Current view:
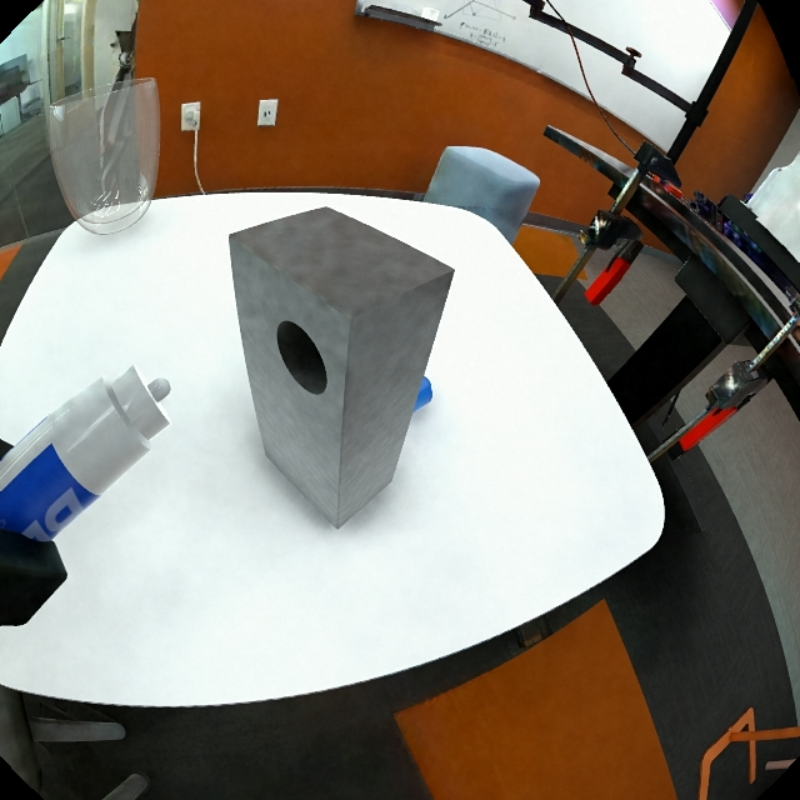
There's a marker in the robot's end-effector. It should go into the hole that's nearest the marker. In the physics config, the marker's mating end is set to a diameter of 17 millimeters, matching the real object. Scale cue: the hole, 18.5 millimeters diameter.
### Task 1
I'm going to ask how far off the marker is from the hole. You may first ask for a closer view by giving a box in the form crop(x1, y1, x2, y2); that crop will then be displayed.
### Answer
crop(0, 160, 470, 630)
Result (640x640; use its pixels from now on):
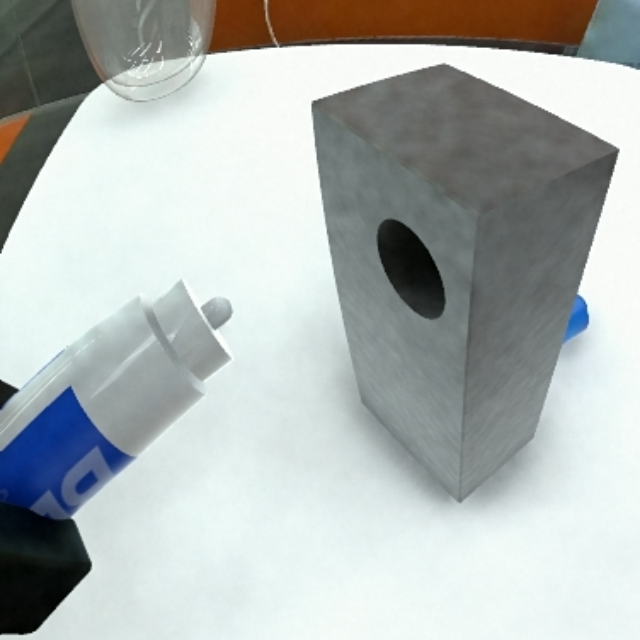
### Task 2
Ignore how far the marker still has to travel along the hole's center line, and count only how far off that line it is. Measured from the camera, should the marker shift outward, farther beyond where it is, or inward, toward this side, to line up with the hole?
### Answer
Outward
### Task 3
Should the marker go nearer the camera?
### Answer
No
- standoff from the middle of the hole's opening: 28.9 mm
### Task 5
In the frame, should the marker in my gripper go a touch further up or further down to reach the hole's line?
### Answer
down
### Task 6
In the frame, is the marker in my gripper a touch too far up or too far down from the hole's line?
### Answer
up
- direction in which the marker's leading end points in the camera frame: [0.70, -0.56, 0.45]
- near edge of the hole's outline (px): (434, 260)
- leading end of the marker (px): (230, 302)
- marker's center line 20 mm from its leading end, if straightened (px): (104, 383)
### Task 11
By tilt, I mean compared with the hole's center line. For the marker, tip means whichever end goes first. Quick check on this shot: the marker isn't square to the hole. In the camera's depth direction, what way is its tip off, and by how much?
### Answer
Toward the camera, 8°
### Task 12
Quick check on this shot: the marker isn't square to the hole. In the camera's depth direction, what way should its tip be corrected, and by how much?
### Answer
Away from the camera, 8°
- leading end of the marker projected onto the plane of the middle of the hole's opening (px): (402, 210)
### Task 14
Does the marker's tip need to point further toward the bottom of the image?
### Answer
Yes
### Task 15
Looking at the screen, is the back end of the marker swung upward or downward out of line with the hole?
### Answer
downward
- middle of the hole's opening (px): (408, 270)
